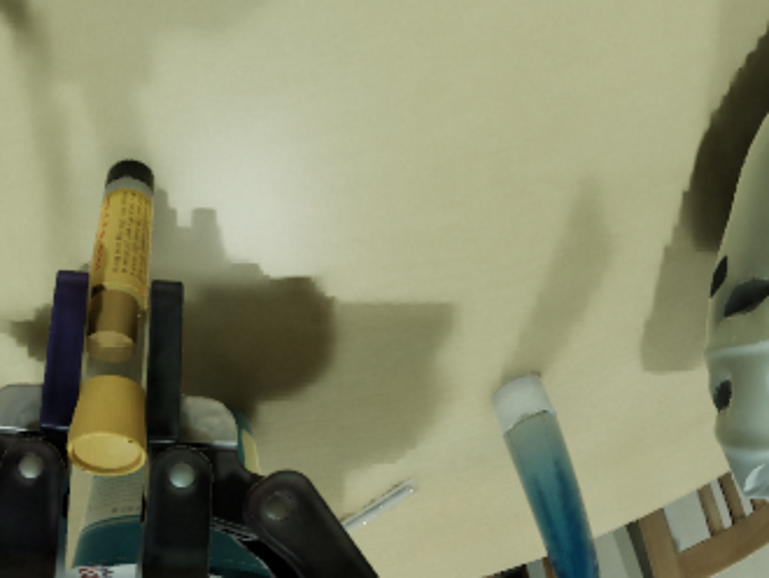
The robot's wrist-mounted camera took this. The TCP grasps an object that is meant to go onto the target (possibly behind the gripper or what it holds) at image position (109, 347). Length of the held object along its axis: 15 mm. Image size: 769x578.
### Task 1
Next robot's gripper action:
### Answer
Swing the object's rear end 7° away from the camera, pivoting on its leading end. Shift the object 1.6 mm left. Then slide it straight on.
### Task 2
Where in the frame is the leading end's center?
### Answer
(111, 397)
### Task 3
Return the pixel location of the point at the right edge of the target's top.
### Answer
(135, 350)
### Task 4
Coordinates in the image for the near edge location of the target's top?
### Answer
(111, 331)
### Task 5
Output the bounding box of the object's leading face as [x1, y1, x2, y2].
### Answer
[74, 374, 147, 419]
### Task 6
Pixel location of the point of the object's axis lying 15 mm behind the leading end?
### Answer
(106, 455)
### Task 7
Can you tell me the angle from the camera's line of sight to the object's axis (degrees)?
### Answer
50°
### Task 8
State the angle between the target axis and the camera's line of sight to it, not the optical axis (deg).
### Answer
52°
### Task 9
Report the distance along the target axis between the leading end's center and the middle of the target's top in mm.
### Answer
13.4 mm
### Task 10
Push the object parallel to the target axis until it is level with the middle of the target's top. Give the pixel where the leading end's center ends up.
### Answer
(116, 348)
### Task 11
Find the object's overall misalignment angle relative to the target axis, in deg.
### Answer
7°
